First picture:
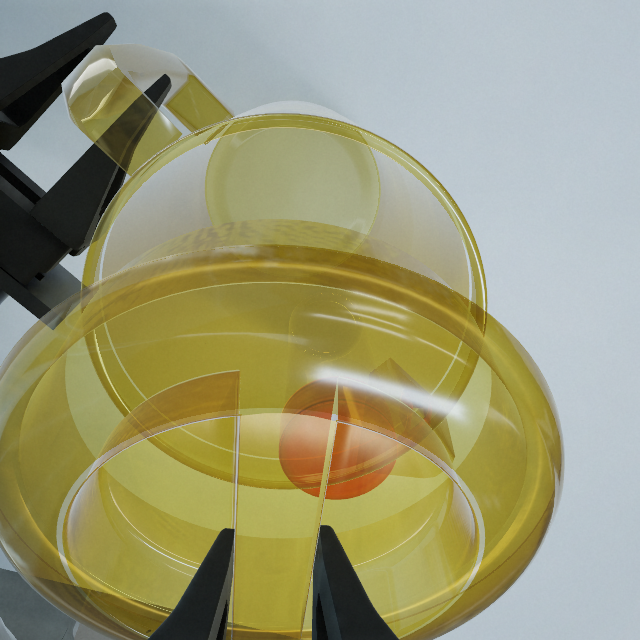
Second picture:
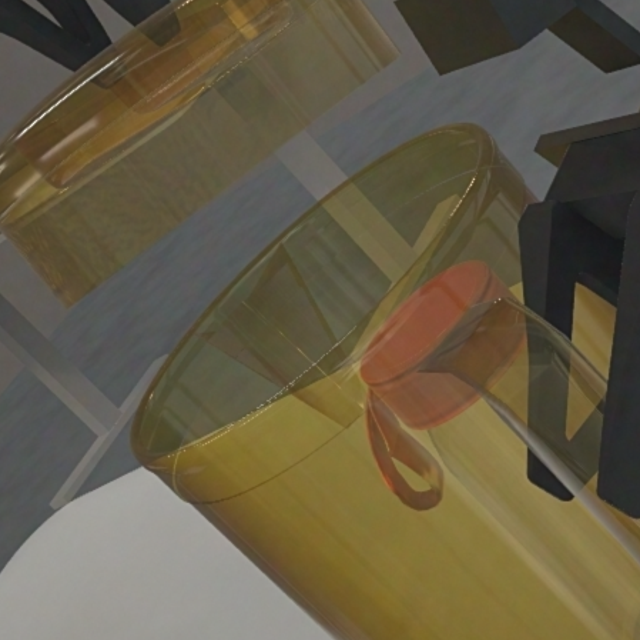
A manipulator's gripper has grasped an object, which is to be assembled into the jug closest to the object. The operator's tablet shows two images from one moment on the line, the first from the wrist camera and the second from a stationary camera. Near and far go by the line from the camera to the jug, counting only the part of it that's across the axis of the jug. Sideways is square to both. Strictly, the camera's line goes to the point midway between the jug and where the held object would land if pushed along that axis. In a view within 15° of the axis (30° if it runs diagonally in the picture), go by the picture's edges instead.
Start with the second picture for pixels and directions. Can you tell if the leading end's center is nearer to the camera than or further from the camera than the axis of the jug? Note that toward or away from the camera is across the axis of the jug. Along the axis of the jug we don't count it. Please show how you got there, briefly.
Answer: The second picture: leading end at (238, 178), jug at (306, 279)
The first picture: leading end at (281, 411), jug at (286, 329)
Let g be the gap along the axis, d the offset away from the second picture's camera, and s the offset to the right in the second picture
s ≈ 6.1 mm
In the second picture it looks 38.5 mm out along the axis: 0.97 g + 0.25 d = 38.5
In the first picture it looks 26.3 mm out along the axis: 0.41 g + 0.8 d + 0.43 s = 26.3
Solving: g = 36.9 mm, d = 10.7 mm
=> Further
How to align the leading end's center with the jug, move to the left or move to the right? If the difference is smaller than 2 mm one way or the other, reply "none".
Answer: Left
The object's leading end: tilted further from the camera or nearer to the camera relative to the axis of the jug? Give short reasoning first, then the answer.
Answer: If it were straight, the object would be seen about 80° from end-on
It's seen about 90° from end-on
Its tail end leans 90 - 80 = 10° further from the camera, so its leading end points nearer to the camera
=> Nearer
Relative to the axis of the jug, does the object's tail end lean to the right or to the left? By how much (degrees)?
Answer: 5° right
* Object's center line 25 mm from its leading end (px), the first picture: (278, 473)
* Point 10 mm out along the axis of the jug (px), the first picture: (286, 340)
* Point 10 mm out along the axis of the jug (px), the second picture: (285, 257)
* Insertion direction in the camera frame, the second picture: [0.63, 0.73, 0.27]
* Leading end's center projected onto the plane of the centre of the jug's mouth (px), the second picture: (314, 260)
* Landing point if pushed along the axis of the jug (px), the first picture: (284, 358)
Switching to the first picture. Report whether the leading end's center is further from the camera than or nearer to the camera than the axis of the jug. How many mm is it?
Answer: 12.1 mm further
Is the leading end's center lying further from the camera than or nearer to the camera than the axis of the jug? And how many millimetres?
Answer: 12.1 mm further
